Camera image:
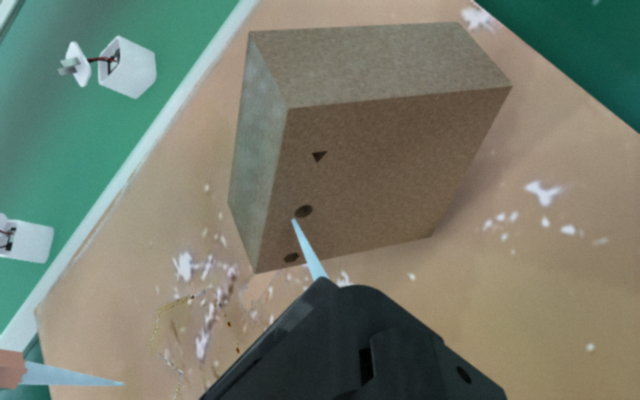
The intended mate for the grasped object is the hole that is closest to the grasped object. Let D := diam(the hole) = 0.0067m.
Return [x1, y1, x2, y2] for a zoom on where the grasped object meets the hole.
[250, 200, 360, 310]
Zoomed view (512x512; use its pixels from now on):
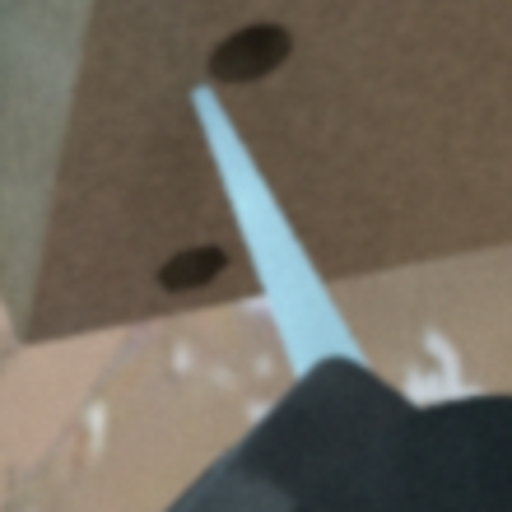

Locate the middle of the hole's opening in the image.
(250, 54)

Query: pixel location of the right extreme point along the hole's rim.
(291, 35)

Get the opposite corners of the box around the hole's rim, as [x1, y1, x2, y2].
[207, 23, 292, 84]

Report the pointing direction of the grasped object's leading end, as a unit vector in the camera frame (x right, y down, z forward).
[-0.35, -0.66, 0.67]

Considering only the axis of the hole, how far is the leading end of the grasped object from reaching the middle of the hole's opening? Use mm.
1.1 mm

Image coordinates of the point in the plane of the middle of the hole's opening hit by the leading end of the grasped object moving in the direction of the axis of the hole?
(196, 81)

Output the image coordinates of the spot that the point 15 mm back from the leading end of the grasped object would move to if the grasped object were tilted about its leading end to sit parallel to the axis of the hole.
(273, 253)

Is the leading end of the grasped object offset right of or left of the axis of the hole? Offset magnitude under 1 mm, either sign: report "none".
Left

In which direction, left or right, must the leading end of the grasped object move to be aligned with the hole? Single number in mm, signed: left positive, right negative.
-4.4

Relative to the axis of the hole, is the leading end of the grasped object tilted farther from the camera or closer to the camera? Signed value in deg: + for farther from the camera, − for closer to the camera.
7.1

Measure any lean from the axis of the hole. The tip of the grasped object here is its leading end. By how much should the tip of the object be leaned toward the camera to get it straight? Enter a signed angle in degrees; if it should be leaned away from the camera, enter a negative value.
7.1°
